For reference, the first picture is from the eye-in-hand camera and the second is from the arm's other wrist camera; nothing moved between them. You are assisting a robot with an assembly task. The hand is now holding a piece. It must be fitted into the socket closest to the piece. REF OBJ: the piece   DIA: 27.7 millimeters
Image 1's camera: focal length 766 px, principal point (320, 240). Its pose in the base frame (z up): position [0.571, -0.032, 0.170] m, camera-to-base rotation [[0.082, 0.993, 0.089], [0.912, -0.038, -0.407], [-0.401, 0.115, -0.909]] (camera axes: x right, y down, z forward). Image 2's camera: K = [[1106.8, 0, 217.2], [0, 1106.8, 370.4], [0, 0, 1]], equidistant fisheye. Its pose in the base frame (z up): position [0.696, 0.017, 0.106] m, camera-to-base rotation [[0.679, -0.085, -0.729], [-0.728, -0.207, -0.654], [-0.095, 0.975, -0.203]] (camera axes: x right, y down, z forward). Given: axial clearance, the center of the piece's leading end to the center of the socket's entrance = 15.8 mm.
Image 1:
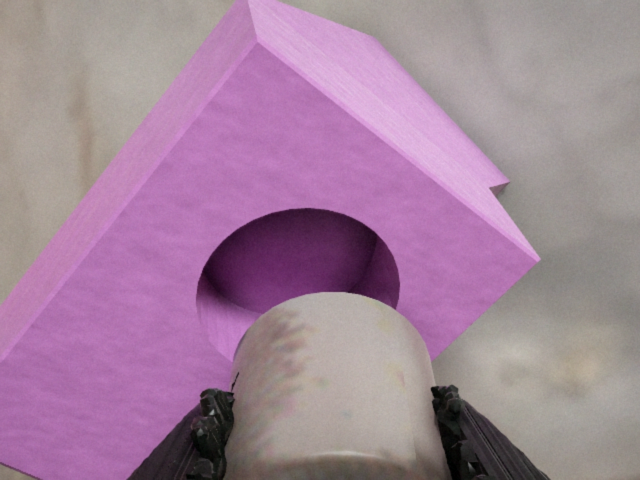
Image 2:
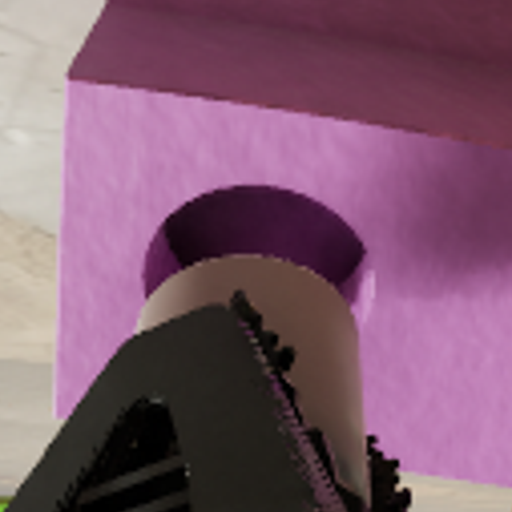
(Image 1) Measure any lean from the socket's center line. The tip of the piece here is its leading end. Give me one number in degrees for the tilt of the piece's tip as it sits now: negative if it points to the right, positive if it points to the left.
-7.5°
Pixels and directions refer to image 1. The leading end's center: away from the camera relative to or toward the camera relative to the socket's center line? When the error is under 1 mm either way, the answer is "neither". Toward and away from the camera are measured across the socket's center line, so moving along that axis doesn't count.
Away
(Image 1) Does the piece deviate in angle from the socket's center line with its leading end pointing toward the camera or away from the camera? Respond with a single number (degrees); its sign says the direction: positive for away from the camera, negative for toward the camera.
1.9
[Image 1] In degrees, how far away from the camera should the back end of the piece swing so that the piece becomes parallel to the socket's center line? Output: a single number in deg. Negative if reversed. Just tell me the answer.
1.9
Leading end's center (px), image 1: (331, 370)
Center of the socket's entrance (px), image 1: (299, 298)
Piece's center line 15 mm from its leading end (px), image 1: (333, 449)
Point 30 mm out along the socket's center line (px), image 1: (328, 437)
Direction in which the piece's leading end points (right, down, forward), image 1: [-0.01, -0.50, 0.87]
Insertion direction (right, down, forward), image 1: [-0.14, -0.51, 0.85]
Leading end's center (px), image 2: (247, 337)
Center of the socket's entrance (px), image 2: (257, 286)
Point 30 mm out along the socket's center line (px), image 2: (236, 431)
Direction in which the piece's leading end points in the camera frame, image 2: [0.04, -0.71, 0.70]
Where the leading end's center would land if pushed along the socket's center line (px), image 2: (257, 267)
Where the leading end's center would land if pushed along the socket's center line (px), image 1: (315, 305)
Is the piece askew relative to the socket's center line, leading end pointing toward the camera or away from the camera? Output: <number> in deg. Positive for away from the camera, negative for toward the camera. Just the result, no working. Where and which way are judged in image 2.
-6.4
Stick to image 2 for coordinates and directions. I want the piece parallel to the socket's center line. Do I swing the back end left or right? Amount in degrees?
Left, 4.4°
